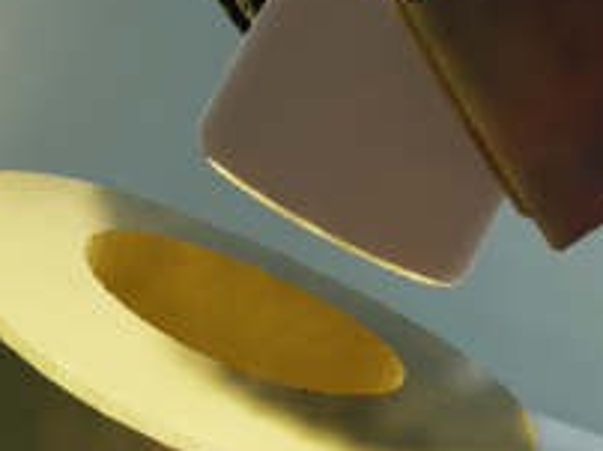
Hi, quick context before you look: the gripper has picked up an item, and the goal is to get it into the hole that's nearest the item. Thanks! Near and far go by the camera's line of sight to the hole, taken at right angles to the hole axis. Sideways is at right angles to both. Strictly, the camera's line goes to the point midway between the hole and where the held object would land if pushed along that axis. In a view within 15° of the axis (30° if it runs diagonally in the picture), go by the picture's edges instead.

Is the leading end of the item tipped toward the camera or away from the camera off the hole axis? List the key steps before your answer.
If it were straight, the item would be seen about 82° from end-on
It's seen about 85° from end-on
Its top leans 85 - 82 = 3° away from the camera, so its leading end points toward the camera
Answer: Toward
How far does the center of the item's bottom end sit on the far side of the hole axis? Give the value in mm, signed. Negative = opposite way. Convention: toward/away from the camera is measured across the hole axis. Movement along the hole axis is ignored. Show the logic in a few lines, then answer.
Leading end at (323, 220), hole at (245, 306)
Gap along the axis ≈ 8.2 mm
Pushed straight in, it lands at (291, 304)
Its miss has a component of 19.7 px away from the camera
Scale that way ≈ 3.06 px/mm
Offset = 19.7 / 3.06 = 6.4 mm
Answer: +6.4
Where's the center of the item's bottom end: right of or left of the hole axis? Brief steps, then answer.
Leading end at (323, 220), hole at (245, 306)
Gap along the axis ≈ 8.2 mm
Pushed straight in, it lands at (291, 304)
Its miss has a component of 42.6 px right
Scale that way ≈ 11.35 px/mm
Offset = 42.6 / 11.35 = 3.8 mm
Answer: Right
